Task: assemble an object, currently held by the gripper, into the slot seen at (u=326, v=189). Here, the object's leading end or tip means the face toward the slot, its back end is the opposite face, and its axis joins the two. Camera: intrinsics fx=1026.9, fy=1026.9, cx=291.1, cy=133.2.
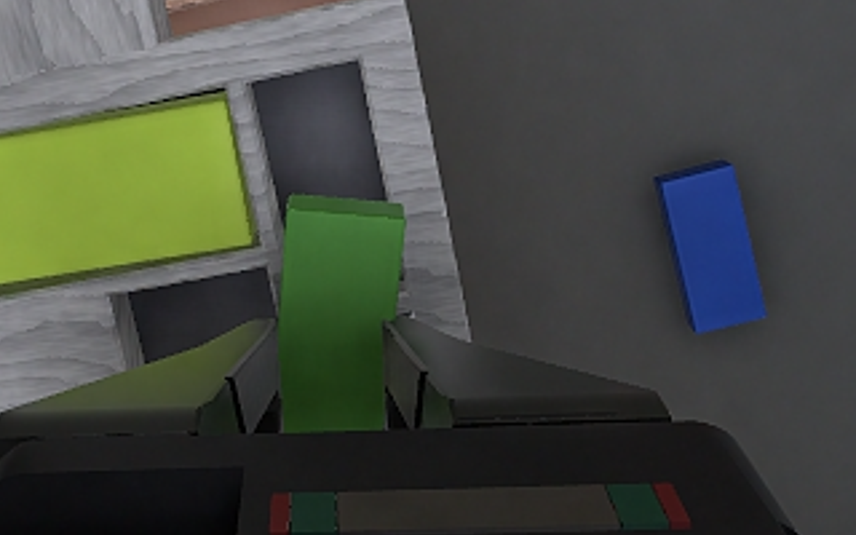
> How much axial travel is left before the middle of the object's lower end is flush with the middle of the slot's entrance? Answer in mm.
Hard to tell from nearly end-on: roughly 12 to 32 mm. A side view would settle it.
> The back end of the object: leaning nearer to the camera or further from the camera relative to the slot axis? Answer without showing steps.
further
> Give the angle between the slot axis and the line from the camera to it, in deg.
13
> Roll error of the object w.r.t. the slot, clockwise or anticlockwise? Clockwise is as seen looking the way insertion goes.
clockwise
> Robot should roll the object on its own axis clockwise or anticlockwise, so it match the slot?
anticlockwise
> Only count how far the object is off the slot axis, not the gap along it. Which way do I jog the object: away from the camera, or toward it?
toward
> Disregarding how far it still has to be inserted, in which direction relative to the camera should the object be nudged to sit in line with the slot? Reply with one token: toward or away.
toward
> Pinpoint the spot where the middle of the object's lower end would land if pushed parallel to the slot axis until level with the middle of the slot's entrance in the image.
x=337, y=278
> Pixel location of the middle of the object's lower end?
x=335, y=315
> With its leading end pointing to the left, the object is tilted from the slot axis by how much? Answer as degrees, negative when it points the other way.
1
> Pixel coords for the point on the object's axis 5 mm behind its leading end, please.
x=335, y=328
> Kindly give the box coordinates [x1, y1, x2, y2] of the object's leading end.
[272, 192, 404, 430]
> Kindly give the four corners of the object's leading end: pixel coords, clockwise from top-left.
x=289, y=192, x=404, y=201, x=379, y=430, x=272, y=420
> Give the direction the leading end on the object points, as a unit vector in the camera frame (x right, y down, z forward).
[0.06, -0.29, 0.96]
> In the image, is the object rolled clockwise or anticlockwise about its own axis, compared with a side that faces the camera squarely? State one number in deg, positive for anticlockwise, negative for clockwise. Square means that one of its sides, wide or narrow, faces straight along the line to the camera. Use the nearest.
-3
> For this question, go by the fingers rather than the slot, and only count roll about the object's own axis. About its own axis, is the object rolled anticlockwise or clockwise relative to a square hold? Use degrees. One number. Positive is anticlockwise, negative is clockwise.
-7
